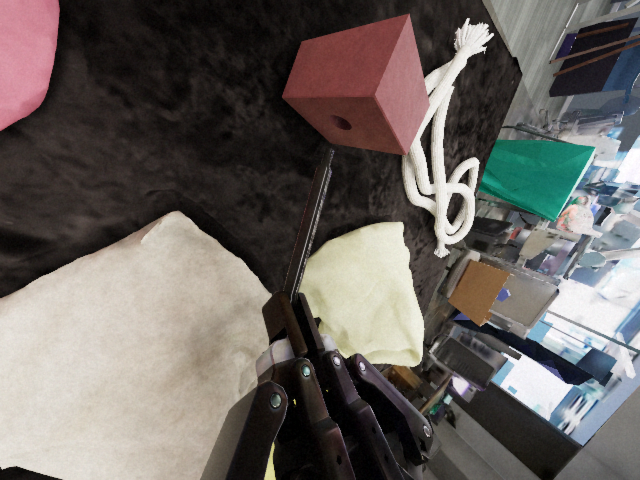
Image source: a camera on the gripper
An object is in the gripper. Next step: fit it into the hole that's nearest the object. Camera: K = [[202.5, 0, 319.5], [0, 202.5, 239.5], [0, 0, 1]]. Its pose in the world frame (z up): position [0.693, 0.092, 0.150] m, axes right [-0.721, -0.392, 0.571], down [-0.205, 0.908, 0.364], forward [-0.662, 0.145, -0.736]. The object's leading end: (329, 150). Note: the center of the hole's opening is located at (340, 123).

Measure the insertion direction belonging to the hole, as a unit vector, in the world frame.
[0.00, -1.00, 0.00]
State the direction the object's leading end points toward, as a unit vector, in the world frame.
[0.00, -0.98, -0.20]
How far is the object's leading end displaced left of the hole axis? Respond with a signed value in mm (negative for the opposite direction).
-0.4
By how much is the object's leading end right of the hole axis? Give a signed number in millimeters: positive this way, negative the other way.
0.4
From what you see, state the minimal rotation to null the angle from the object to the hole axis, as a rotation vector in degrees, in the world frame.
[-12, 0, 0]
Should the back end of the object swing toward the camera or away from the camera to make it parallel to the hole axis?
Away
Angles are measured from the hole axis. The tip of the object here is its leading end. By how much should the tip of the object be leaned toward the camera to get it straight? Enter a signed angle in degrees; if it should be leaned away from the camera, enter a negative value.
10°
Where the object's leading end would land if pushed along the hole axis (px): (340, 122)
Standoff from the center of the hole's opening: 17.2 mm
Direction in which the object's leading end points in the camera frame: [0.26, -0.96, 0.01]
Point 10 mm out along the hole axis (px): (333, 138)
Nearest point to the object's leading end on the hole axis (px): (328, 150)
